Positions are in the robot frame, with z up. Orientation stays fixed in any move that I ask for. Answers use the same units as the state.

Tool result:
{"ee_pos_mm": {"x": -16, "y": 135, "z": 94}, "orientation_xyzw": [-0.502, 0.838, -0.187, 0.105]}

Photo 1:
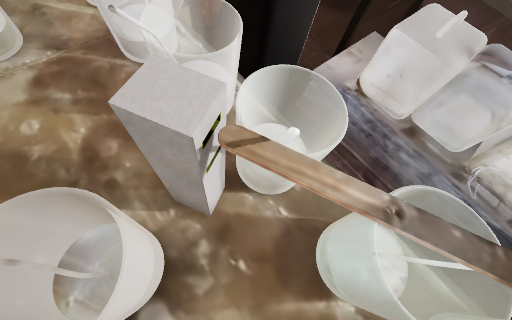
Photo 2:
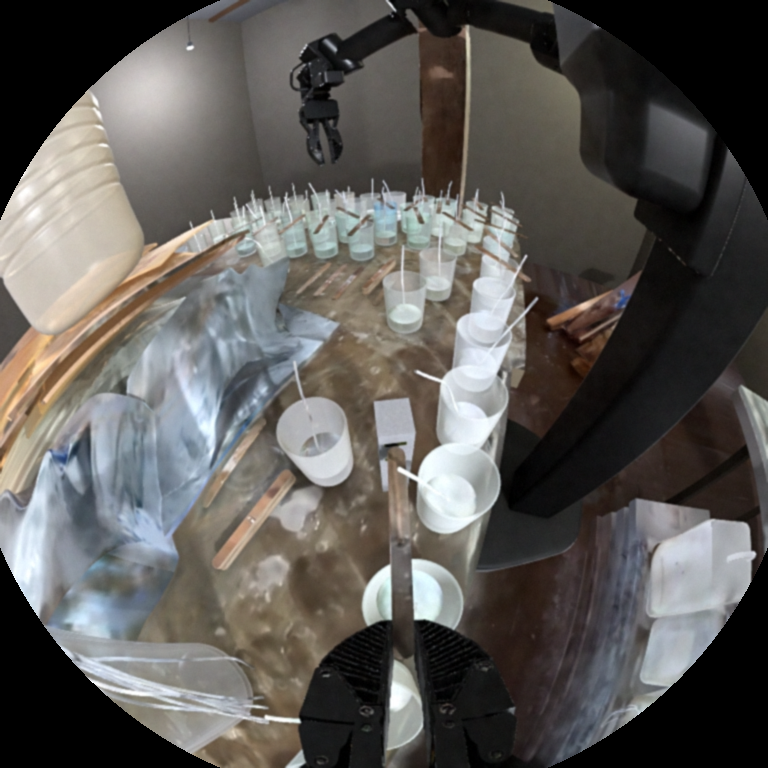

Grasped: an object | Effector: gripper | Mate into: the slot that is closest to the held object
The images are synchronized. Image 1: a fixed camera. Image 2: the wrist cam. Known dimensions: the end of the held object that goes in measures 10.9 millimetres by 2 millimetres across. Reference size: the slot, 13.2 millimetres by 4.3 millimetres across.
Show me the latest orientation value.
[-0.502, 0.838, -0.187, 0.105]
